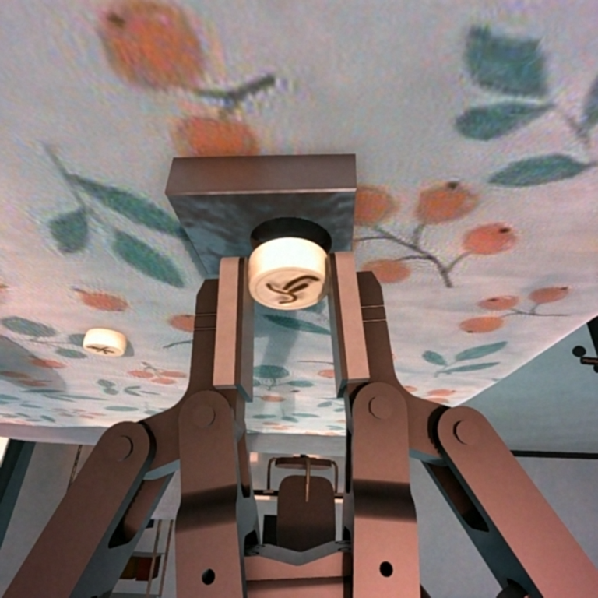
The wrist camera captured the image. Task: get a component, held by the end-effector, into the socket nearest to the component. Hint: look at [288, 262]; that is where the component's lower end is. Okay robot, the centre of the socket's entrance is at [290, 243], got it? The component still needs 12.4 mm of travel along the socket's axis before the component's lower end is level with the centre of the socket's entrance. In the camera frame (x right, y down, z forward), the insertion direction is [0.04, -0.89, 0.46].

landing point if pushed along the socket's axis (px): [290, 230]
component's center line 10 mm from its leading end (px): [289, 289]
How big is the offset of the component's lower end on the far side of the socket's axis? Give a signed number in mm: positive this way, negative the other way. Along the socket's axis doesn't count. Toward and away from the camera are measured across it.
-7
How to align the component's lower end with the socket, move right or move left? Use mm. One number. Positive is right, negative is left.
0
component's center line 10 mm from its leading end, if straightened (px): [287, 291]
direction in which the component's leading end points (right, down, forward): [-0.04, -0.85, 0.53]
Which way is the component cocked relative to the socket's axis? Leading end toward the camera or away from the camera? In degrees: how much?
5 degrees away
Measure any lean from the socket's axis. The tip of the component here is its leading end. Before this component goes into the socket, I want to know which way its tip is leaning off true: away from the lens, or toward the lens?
Away from the lens
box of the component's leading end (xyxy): [248, 236, 328, 284]
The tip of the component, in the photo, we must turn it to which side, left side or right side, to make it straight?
right
